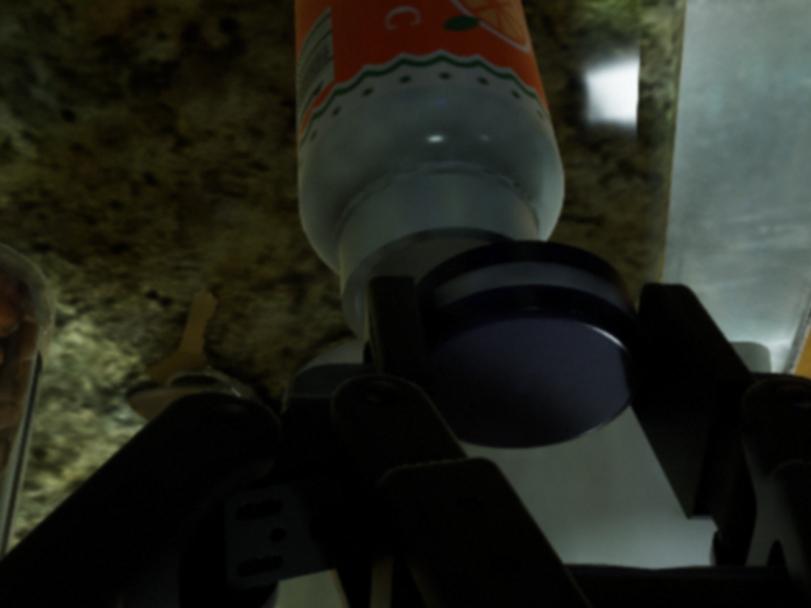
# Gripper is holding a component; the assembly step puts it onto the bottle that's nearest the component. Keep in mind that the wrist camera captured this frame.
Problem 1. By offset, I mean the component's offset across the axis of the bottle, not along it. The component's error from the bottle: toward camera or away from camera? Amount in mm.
Away from camera, 2 mm.

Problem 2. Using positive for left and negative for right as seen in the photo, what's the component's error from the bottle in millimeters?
-12 mm

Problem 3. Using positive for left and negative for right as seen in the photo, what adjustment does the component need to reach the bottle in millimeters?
+12 mm

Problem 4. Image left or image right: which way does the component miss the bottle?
Image right

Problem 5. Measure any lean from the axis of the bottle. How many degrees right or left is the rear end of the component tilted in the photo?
4° left.

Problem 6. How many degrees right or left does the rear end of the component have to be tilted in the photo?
4° right.

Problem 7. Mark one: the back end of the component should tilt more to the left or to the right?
right
